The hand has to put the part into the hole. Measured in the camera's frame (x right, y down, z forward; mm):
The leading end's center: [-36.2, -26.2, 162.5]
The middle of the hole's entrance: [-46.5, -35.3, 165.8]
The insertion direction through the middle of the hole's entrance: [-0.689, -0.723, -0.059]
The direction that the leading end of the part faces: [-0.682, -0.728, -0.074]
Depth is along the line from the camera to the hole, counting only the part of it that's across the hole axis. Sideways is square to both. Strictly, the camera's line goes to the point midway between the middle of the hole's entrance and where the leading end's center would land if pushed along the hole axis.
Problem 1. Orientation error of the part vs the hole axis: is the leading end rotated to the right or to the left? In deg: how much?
0°
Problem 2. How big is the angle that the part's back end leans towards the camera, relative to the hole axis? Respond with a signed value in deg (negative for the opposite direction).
-1
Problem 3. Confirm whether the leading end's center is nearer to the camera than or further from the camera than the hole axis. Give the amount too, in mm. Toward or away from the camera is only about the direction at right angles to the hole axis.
Nearer, 4 mm
